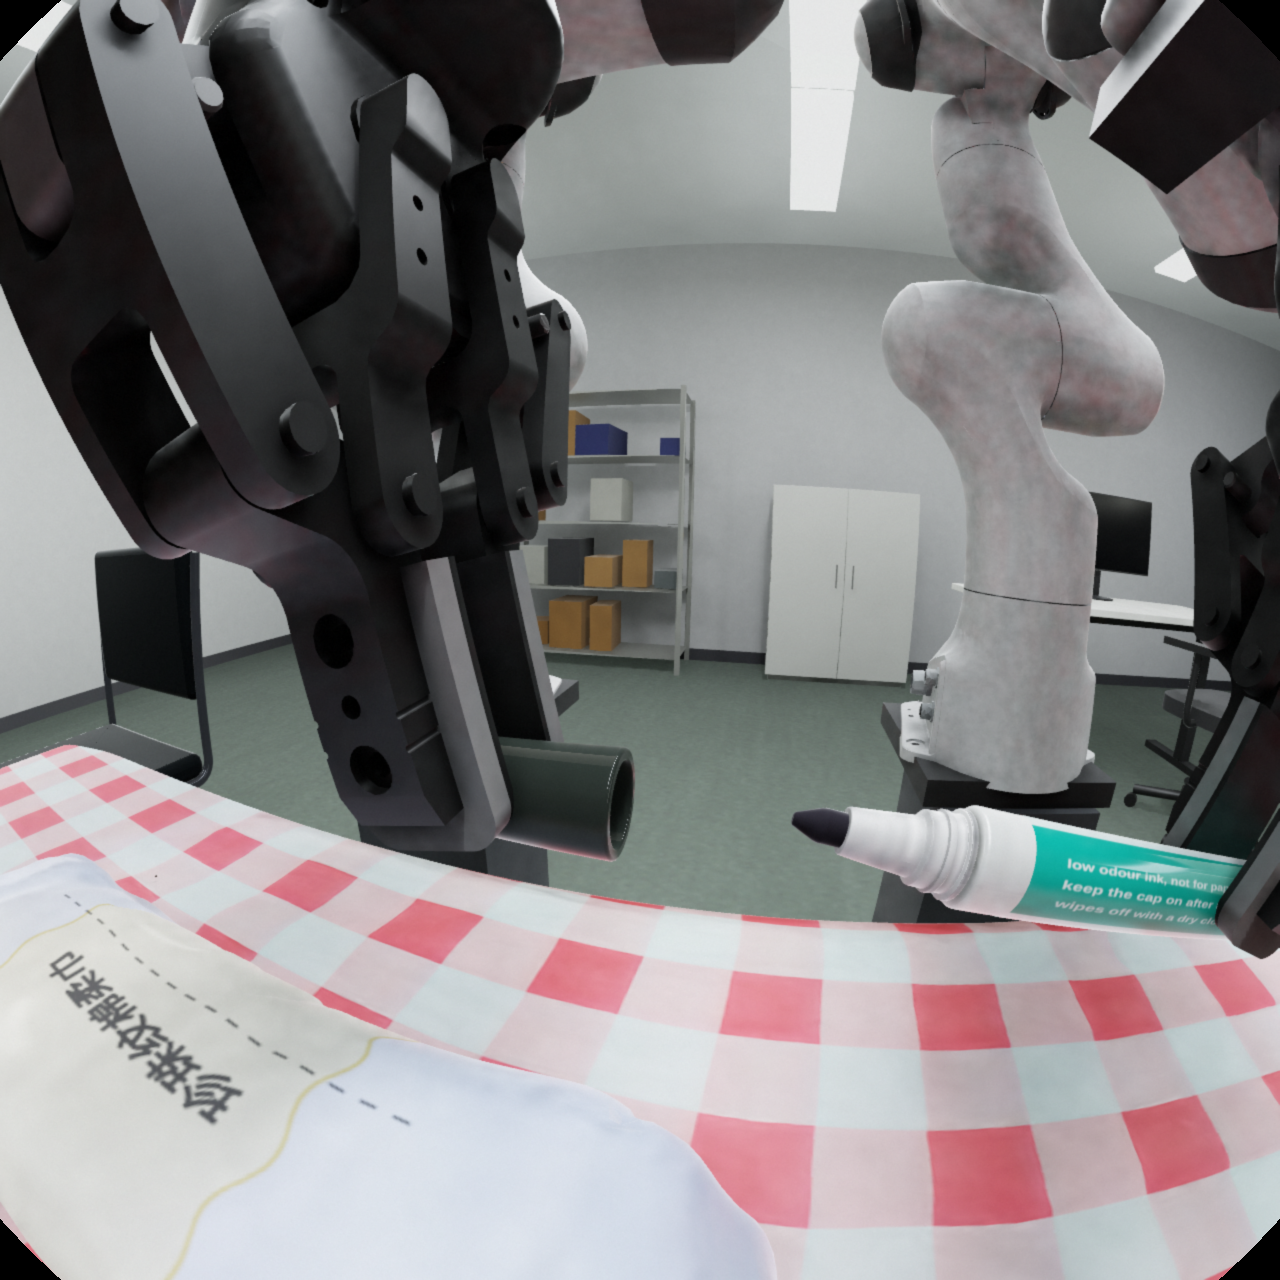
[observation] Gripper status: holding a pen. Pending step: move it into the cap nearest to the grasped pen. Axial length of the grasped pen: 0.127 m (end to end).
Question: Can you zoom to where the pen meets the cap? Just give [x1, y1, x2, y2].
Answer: [580, 690, 1030, 1140]
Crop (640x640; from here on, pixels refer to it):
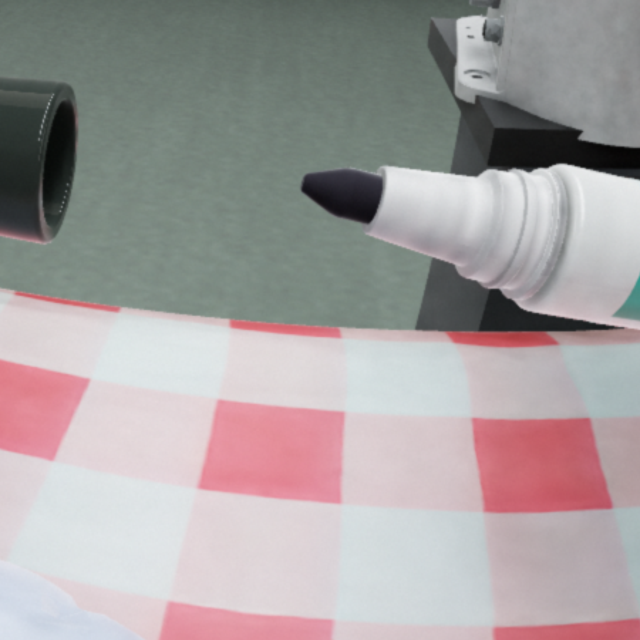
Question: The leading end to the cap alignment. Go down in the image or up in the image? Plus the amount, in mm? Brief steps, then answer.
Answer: Leading end at [302, 182], cap at [59, 163]
Gap along the axis ≈ 23.9 mm
Pushed straight in, it lands at [64, 158]
Its miss has a component of 5.6 px up in the image
Scale that way ≈ 9.89 px/mm
Offset = 5.6 / 9.89 = 0.6 mm
So: down, 0.6 mm
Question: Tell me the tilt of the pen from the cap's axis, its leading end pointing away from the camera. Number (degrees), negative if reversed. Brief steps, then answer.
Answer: If it were straight, the pen would be seen about 94° from end-on
It's seen about 101° from end-on
Its rear end leans 101 - 94 = 7° farther from the camera, so its leading end points closer to the camera
So: -7
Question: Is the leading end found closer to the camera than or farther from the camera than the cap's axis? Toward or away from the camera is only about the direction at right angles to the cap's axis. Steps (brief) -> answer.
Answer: Leading end at [302, 182], cap at [59, 163]
Gap along the axis ≈ 23.9 mm
Pushed straight in, it lands at [64, 158]
Its miss has a component of 4.1 px farther from the camera
Scale that way ≈ 2.11 px/mm
Offset = 4.1 / 2.11 = 1.9 mm
So: farther
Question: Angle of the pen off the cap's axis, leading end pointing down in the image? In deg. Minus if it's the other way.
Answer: -10
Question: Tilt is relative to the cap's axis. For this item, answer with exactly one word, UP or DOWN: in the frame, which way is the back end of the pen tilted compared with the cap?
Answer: DOWN
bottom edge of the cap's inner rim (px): [51, 226]
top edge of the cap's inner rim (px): [67, 99]
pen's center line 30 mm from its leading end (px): [565, 241]
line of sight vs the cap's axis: 78°
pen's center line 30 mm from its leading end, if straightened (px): [586, 194]
